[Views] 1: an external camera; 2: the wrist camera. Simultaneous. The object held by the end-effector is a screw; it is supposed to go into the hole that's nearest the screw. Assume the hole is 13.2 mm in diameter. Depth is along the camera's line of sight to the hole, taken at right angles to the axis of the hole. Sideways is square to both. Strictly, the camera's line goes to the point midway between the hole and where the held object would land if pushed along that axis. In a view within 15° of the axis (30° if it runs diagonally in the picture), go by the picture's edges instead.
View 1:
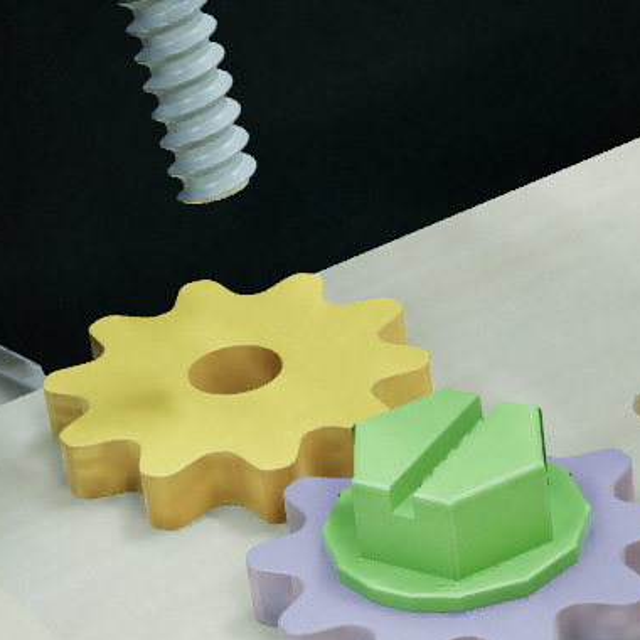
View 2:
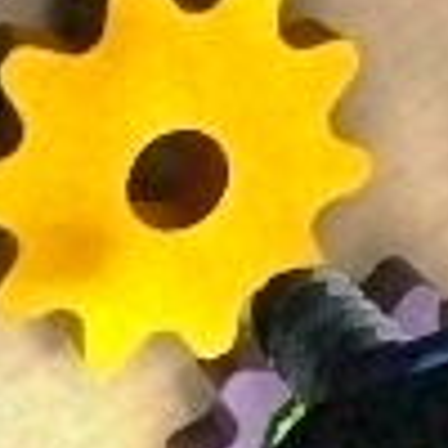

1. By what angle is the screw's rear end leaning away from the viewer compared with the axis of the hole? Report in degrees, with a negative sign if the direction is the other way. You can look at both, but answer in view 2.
-11.5
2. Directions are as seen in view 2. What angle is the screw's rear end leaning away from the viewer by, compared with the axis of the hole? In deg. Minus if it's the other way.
-11.5
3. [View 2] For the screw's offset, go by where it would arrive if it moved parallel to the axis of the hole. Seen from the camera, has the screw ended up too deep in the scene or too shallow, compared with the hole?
Too deep
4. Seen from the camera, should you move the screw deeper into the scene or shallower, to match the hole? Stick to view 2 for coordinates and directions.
Shallower
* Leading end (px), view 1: [217, 192]
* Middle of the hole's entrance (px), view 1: [234, 368]
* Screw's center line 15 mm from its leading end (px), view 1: [187, 87]
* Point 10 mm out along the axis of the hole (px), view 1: [225, 307]
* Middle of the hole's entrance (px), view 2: [178, 181]
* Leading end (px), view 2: [296, 314]
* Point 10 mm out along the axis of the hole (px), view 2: [210, 215]
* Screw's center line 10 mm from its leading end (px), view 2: [329, 351]
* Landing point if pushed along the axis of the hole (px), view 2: [190, 201]
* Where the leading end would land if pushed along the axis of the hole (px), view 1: [246, 378]
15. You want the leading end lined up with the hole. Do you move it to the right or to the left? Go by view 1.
Left
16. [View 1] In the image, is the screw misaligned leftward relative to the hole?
No
